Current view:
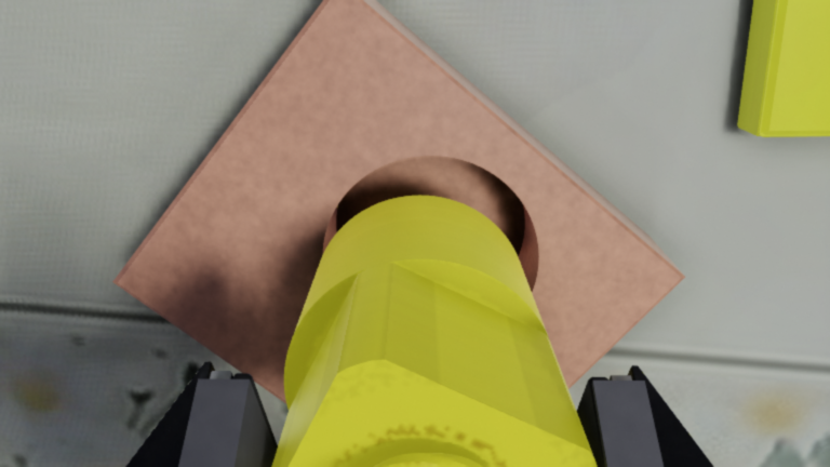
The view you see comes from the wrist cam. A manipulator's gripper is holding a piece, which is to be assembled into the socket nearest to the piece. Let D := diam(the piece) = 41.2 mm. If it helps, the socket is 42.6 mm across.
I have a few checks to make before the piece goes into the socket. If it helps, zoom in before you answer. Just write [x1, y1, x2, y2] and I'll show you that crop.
[180, 17, 630, 467]
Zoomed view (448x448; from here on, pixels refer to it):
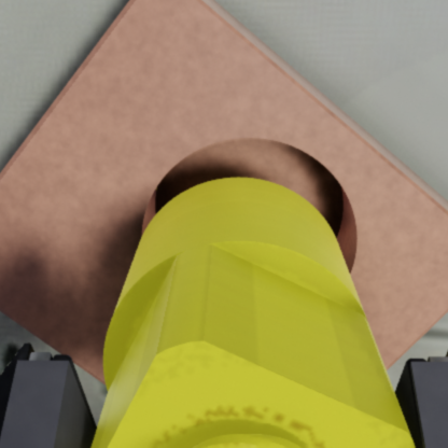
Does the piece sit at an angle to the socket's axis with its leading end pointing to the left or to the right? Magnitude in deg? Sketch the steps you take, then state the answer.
Leading end at [238, 277]
50 mm back along its center line: [239, 429]
If it were straight, that would be at [233, 431]
The difference has a component of 6.0 px to the right
At about 7.63 px/mm, that's 6.0 / 7.63 = 0.8 mm
Its back end leans asin(0.8 / 50) = 1° that way, so its leading end points to the left
Answer: 1 deg left
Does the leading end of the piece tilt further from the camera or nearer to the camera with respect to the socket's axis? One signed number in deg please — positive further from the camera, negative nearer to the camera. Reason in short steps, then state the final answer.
If it were straight, the piece would be seen about 24° from end-on
It's seen about 23° from end-on
Its back end leans 24 - 23 = 1° nearer to the camera, so its leading end points further from the camera
Answer: 1
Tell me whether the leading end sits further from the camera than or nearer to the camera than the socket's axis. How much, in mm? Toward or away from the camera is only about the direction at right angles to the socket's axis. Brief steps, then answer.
Leading end at [238, 277], socket at [249, 243]
Gap along the axis ≈ 2.8 mm
Pushed straight in, it lands at [238, 271]
Its miss has a component of 28.5 px further from the camera
Scale that way ≈ 4.65 px/mm
Offset = 28.5 / 4.65 = 6.1 mm
Answer: 6.1 mm further
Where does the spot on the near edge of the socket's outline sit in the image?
[251, 137]
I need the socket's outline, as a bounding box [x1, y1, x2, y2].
[142, 138, 357, 339]
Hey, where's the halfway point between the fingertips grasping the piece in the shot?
[239, 402]
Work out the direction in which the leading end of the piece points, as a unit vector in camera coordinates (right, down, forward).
[0.00, -0.32, 0.95]
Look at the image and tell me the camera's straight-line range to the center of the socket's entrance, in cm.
14.2 cm
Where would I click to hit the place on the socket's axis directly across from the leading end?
[249, 248]
